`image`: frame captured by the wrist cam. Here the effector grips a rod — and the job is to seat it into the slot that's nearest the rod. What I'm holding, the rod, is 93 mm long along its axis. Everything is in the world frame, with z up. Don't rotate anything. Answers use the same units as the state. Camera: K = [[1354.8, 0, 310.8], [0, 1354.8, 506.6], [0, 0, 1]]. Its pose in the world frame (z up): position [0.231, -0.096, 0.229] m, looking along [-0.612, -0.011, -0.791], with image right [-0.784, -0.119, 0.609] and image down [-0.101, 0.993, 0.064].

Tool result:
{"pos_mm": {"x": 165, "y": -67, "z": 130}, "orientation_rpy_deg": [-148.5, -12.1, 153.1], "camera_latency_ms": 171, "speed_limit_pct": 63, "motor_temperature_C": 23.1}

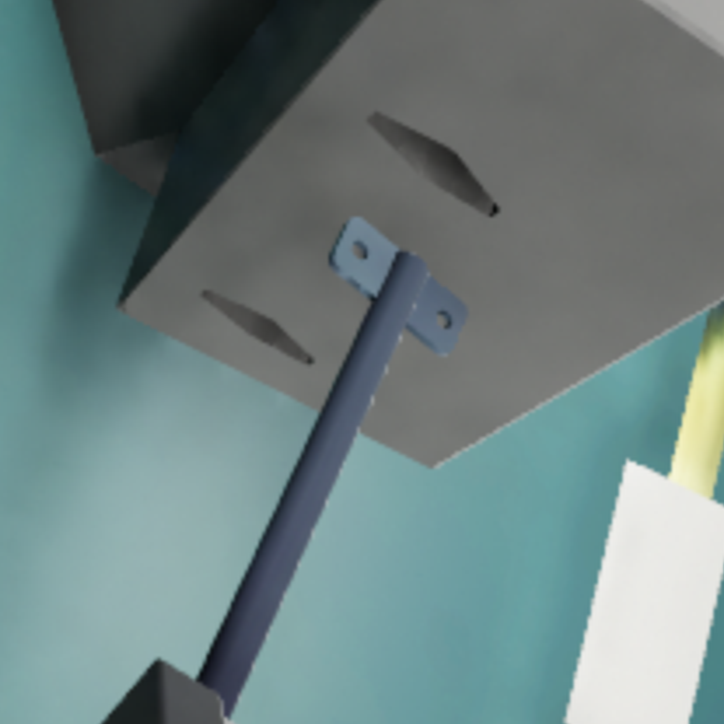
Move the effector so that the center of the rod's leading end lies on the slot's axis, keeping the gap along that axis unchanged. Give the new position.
{"x": 163, "y": -65, "z": 127}
